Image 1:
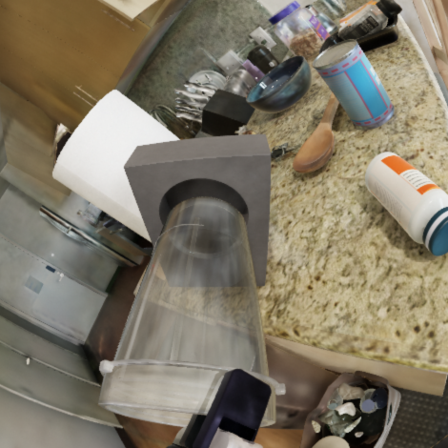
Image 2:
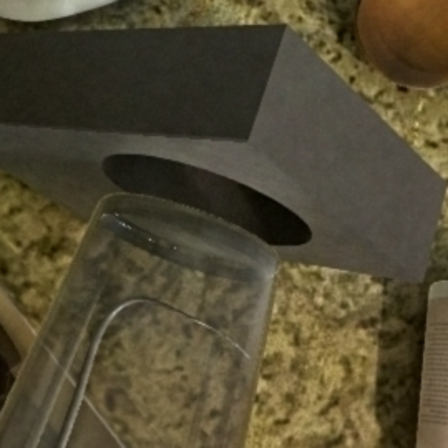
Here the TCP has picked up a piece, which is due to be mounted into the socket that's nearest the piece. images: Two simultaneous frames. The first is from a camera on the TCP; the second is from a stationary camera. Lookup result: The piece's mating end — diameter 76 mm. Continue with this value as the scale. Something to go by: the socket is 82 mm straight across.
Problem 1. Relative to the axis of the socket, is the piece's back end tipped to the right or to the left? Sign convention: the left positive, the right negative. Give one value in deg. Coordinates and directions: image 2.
-1
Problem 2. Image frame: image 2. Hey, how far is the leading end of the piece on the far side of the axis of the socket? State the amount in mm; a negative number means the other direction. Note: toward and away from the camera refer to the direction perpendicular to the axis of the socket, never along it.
4.8
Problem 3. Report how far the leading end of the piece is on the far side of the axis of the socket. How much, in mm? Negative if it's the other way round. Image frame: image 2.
4.8
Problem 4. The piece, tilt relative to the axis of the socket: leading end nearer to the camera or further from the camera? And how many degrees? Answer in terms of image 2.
0 degrees
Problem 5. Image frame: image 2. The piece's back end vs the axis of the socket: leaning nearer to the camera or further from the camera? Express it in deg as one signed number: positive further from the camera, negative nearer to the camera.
0
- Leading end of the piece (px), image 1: (205, 227)
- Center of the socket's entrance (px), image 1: (203, 216)
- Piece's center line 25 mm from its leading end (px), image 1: (203, 248)
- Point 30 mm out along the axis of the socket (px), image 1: (200, 240)
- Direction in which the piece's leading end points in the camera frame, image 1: [0.07, -0.75, 0.66]
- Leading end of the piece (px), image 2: (190, 228)
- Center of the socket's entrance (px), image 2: (203, 201)
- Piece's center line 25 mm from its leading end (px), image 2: (169, 292)
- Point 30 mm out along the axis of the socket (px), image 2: (177, 277)
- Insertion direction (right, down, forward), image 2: [0.36, -0.87, 0.35]
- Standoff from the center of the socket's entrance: 10.3 mm
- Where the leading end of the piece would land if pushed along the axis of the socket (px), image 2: (198, 203)
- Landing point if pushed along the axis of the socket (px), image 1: (206, 220)
